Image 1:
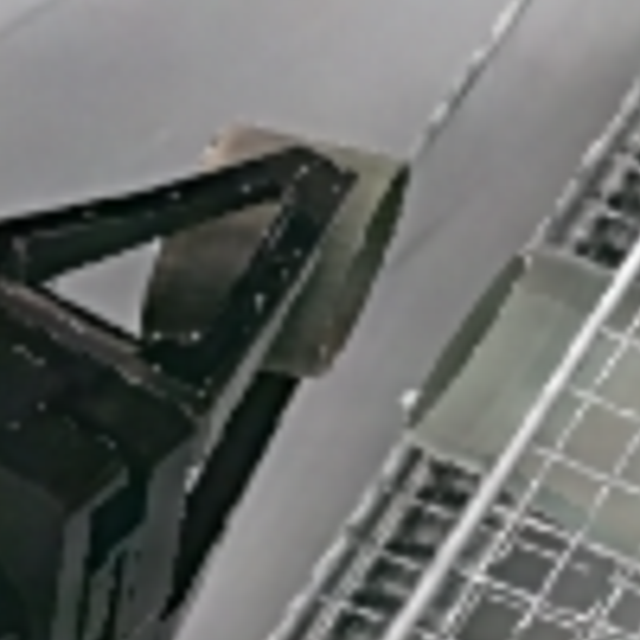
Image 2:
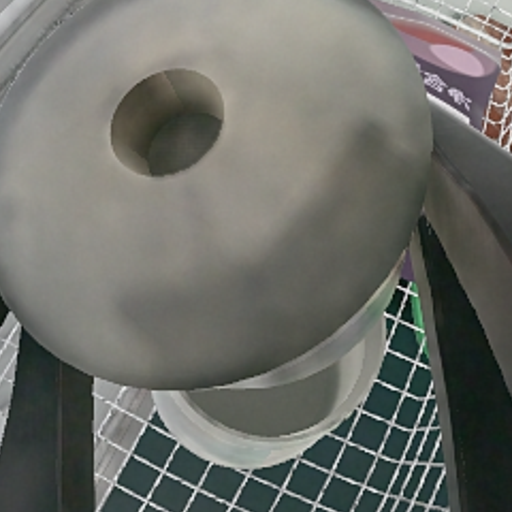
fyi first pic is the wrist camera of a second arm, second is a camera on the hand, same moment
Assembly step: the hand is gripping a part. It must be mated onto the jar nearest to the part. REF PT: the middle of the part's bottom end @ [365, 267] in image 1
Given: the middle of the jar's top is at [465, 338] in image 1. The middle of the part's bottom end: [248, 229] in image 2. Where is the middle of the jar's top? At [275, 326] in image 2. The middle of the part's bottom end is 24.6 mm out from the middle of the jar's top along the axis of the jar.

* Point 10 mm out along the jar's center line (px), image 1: [420, 319]
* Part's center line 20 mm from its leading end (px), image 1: [263, 247]
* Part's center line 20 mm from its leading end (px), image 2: [212, 182]
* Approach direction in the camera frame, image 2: [0.02, 0.44, 0.90]
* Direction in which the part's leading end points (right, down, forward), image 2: [0.30, 0.35, 0.89]
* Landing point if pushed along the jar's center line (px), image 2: [241, 276]
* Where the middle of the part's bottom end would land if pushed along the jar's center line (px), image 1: [475, 313]
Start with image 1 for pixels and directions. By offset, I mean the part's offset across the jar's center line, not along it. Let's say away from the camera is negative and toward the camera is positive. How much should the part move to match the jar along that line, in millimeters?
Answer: +11.1 mm
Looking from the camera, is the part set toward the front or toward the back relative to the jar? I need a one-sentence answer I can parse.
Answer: It is set toward the back.
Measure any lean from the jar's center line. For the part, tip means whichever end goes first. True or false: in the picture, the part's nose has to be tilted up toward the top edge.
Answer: False
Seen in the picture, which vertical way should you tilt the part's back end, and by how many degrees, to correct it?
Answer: Up, 12°
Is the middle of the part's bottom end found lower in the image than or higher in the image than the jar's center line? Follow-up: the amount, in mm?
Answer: 5.4 mm higher
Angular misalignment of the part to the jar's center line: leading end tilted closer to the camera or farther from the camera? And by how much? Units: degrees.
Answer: 11 degrees closer
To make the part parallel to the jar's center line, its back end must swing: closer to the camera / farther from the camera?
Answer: Closer
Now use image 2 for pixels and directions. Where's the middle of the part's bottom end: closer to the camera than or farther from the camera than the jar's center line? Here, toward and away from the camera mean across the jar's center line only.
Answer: Farther
